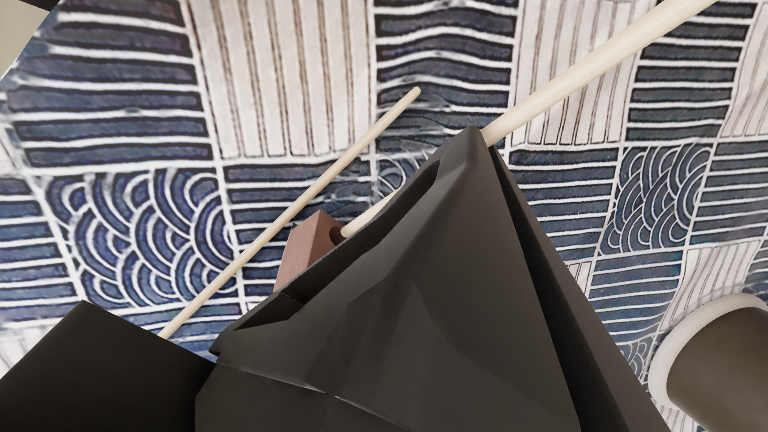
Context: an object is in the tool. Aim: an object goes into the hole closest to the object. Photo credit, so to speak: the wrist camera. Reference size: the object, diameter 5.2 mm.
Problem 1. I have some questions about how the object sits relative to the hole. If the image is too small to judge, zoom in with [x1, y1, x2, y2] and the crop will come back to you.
[320, 170, 420, 270]
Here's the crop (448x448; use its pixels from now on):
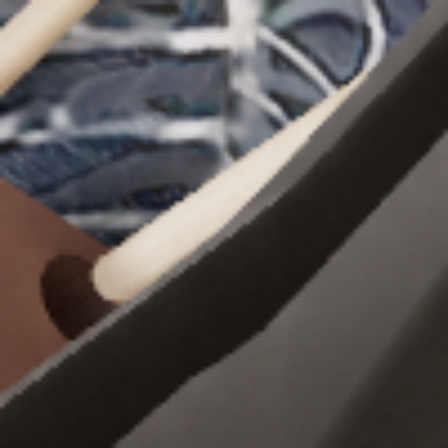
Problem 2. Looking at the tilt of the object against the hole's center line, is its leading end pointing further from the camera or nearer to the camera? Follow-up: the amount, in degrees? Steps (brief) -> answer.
Leading end at (112, 280)
20 mm back along its center line: (215, 211)
If it were straight, that would be at (250, 193)
The difference has a component of 32.1 px nearer to the camera
At about 5.69 px/mm, that's 32.1 / 5.69 = 5.6 mm
Its rear end leans asin(5.6 / 20) = 16° that way, so its leading end points further from the camera
So: further, 16°
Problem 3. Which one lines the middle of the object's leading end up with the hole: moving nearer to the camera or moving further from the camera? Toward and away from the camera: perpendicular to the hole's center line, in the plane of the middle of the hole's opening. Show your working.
Leading end at (112, 280), hole at (81, 301)
Gap along the axis ≈ 1.8 mm
Pushed straight in, it lands at (101, 287)
Its miss has a component of 24.2 px further from the camera
Scale that way ≈ 6.24 px/mm
Offset = 24.2 / 6.24 = 3.9 mm
So: nearer
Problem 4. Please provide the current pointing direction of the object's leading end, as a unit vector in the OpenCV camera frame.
[-0.57, 0.36, 0.74]
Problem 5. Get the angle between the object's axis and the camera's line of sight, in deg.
35°
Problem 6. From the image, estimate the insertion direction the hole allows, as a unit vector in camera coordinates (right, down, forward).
[-0.73, 0.45, 0.51]
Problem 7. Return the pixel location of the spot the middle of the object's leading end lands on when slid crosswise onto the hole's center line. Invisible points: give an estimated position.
(93, 294)
